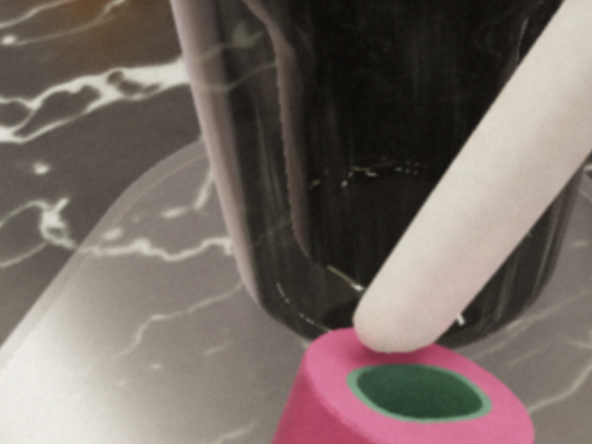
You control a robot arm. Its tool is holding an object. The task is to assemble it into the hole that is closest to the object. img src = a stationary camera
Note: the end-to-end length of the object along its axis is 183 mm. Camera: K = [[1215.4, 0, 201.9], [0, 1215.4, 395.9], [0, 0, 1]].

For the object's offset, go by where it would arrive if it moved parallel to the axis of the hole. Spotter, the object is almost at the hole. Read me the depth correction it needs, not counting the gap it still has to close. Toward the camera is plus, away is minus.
+3.9 mm
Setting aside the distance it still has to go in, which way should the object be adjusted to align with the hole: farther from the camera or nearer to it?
Nearer
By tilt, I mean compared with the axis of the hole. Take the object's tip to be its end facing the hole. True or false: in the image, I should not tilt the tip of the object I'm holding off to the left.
True
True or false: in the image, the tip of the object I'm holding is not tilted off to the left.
False
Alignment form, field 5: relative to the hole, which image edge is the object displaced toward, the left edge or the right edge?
Left edge
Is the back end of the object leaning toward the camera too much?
Yes
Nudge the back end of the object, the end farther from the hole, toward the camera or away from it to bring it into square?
Away from it
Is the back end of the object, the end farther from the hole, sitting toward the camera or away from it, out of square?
Toward the camera
